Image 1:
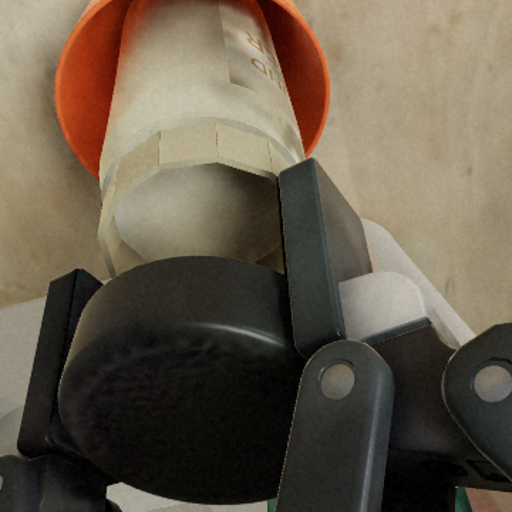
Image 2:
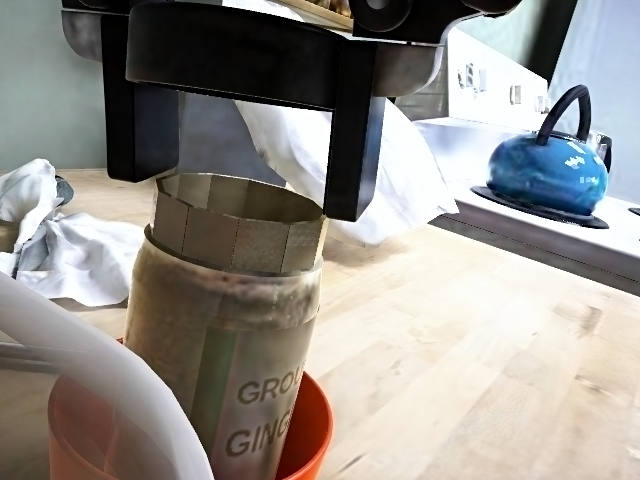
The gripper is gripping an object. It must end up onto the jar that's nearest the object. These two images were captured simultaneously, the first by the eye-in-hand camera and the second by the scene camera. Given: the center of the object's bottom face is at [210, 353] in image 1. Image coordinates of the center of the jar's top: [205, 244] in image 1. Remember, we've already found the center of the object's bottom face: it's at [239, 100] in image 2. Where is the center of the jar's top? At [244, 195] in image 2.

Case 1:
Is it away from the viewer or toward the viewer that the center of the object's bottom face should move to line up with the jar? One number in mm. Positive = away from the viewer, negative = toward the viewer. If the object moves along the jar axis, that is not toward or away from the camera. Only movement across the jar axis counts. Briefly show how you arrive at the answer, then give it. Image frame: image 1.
Image 1: leading end at [210, 353], jar at [205, 244]
Image 2: leading end at [239, 100], jar at [244, 195]
Let g be the gap along the axis, d the offset away from image 1's camera, and s the offset to the right in image 1
s ≈ 0.1 mm
In image 1 it looks 19.6 mm out along the axis: 0.66 g + 0.75 d = 19.6
In image 2 it looks 20.9 mm out along the axis: 0.97 g - 0.14 d - 0.19 s = 20.9
Solving: g = 22.5 mm, d = 6.3 mm
Final answer: -6.3

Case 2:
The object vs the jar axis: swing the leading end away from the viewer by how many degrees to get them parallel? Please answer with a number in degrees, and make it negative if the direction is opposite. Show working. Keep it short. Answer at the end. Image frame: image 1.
If it were straight, the object would be seen about 51° from end-on
It's seen about 51° from end-on
Its tail end leans 51 - 51 = 0°
Final answer: 0

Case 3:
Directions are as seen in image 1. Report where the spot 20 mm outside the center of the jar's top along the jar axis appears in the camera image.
[208, 319]

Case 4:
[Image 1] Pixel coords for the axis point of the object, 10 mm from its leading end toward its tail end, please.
[206, 401]

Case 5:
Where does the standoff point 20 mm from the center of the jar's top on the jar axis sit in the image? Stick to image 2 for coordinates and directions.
[259, 114]

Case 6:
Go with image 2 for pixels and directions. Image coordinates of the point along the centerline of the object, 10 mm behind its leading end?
[244, 53]

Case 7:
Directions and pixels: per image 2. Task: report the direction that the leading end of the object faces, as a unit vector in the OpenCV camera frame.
[-0.13, 0.97, 0.22]

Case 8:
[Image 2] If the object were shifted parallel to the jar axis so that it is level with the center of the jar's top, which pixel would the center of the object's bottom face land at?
[223, 195]

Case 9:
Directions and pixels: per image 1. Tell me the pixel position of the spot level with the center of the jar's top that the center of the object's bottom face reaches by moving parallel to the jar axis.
[207, 266]

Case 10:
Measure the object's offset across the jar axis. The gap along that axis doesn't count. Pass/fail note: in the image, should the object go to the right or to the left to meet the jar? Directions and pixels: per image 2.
To the right
